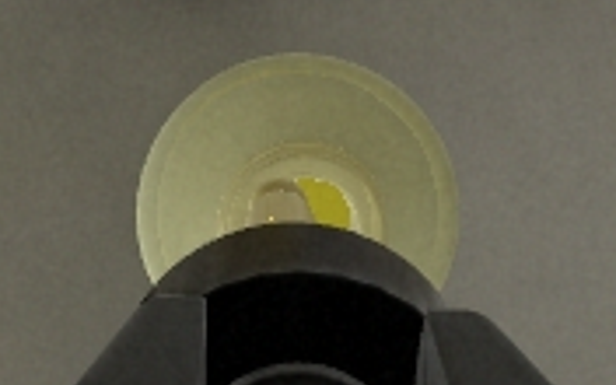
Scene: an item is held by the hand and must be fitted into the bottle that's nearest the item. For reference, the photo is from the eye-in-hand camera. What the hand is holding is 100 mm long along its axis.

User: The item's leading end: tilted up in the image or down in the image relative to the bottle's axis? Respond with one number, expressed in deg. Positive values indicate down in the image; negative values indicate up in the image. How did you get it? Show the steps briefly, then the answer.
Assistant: Leading end at [278, 201]
50 mm back along its center line: [288, 343]
If it were straight, that would be at [293, 239]
The difference has a component of 104.7 px down in the image
At about 13.89 px/mm, that's 104.7 / 13.89 = 7.5 mm
Its tail end leans asin(7.5 / 50) = 9° that way, so its leading end points up in the image
=> -9
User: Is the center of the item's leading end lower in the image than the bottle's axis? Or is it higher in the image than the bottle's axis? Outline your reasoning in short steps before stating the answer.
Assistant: Leading end at [278, 201], bottle at [306, 231]
Gap along the axis ≈ 8.9 mm
Pushed straight in, it lands at [276, 196]
Its miss has a component of 35.3 px up in the image
Scale that way ≈ 9.34 px/mm
Offset = 35.3 / 9.34 = 3.8 mm
=> Higher
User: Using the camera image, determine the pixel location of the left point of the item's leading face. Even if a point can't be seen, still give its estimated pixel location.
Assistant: [251, 201]
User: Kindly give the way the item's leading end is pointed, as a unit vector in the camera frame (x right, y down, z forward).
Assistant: [0.06, -0.20, 0.98]
